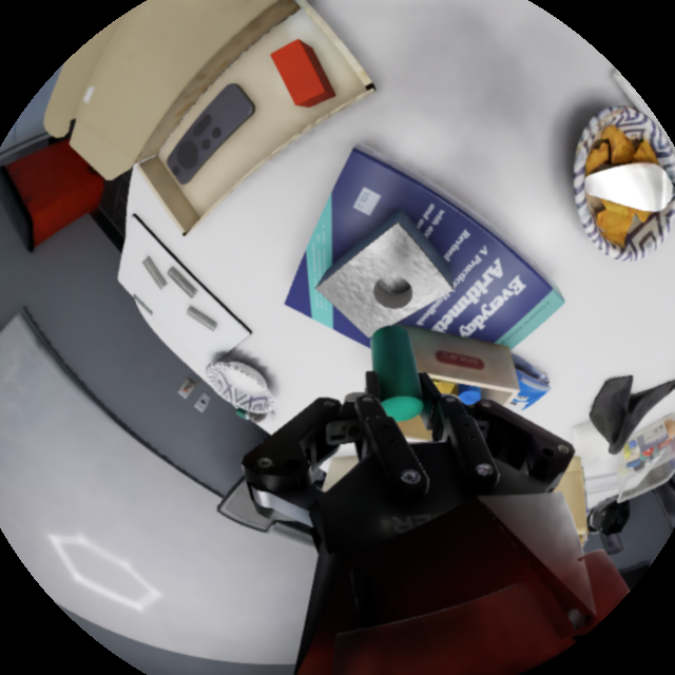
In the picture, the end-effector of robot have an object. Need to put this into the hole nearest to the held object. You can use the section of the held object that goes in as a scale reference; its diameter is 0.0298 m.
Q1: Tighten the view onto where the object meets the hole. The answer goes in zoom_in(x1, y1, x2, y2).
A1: zoom_in(290, 210, 490, 410)
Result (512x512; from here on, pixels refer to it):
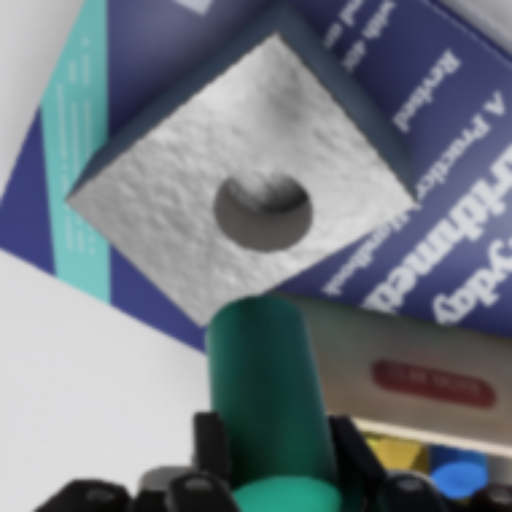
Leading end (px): [256, 332]
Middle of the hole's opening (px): [263, 211]
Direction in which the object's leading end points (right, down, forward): [0.04, -0.68, 0.73]
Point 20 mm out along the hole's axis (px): [255, 248]
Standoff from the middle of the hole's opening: 37.3 mm
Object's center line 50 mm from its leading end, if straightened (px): [229, 472]
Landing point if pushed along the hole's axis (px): [269, 256]

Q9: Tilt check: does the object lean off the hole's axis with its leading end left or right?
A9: Left

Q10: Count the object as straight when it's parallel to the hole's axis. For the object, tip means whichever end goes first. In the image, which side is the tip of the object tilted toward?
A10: Left

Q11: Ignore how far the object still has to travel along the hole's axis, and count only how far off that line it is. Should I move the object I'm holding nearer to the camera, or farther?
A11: I should move it nearer.

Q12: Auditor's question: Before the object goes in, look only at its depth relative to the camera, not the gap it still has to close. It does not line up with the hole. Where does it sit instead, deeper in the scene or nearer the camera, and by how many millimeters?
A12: Deeper in the scene, 16.7 mm

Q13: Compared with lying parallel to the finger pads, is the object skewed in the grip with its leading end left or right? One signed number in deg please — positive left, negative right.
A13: 1
